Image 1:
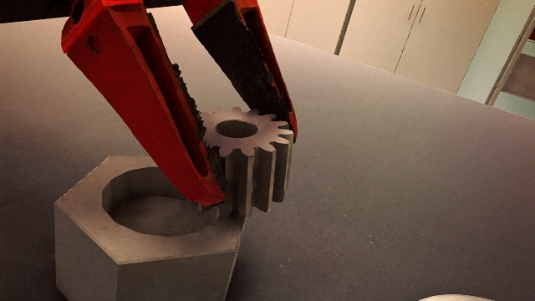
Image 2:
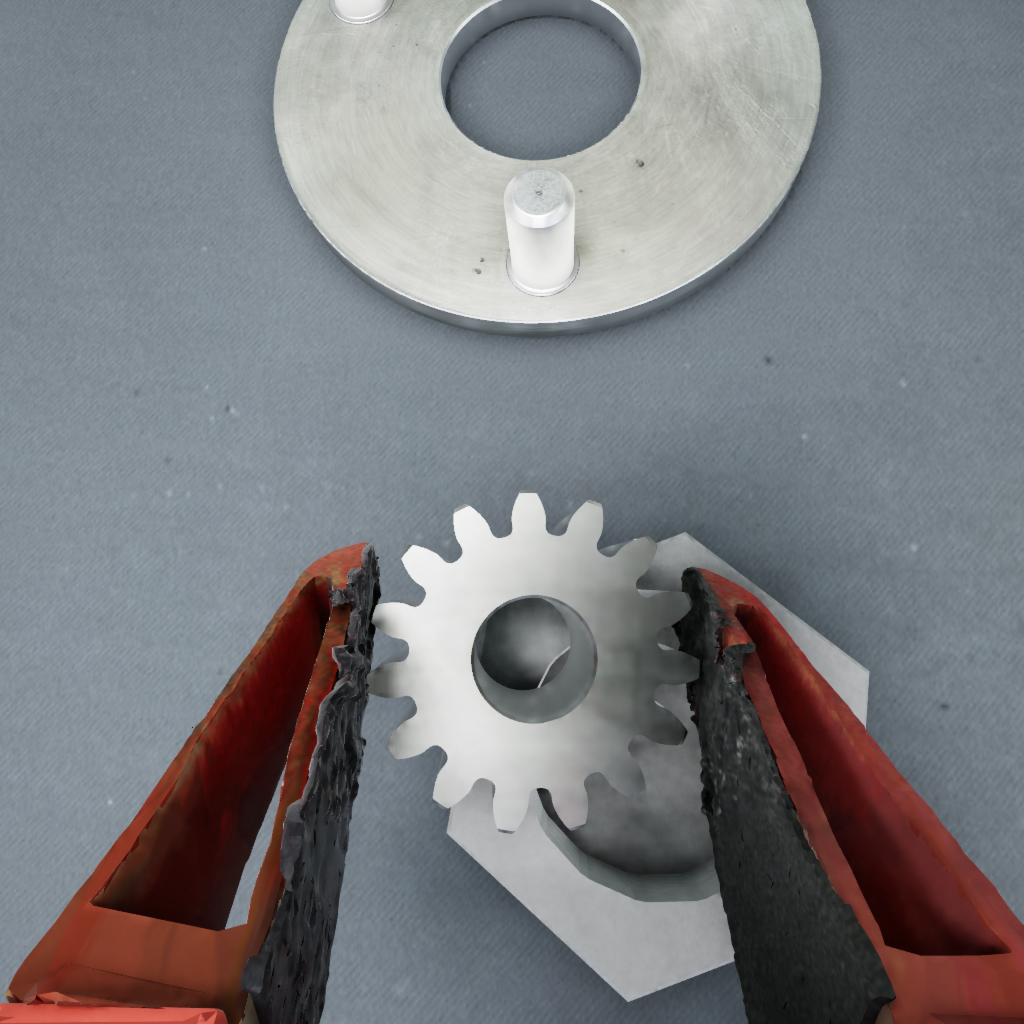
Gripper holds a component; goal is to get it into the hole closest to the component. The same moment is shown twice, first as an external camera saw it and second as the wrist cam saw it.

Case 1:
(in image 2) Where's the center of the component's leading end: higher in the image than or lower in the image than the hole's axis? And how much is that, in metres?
0.0171 m higher
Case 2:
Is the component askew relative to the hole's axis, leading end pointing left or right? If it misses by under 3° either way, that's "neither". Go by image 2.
Left
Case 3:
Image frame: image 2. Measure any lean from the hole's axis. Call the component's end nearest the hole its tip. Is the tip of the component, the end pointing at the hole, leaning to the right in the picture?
No
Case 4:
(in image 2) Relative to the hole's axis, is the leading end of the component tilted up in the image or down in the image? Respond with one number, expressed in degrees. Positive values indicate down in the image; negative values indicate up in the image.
-7
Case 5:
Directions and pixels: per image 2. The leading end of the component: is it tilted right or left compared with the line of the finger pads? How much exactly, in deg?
0°
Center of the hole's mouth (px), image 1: (164, 197)
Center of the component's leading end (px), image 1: (235, 185)
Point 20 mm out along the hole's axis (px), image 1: (171, 150)
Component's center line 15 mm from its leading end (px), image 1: (235, 152)
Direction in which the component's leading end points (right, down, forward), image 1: [-0.07, 0.88, 0.48]
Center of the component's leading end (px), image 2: (523, 641)
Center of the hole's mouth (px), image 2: (659, 752)
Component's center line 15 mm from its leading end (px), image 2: (529, 650)
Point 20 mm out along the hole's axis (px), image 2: (678, 769)
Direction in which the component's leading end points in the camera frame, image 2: [-0.04, 0.10, 0.99]
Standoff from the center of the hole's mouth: 0.0042 m
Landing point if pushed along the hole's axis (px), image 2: (524, 642)
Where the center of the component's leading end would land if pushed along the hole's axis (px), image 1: (233, 193)
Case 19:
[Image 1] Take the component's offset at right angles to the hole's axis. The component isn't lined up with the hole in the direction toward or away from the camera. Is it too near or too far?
Too far
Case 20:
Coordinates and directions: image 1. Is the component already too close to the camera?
No
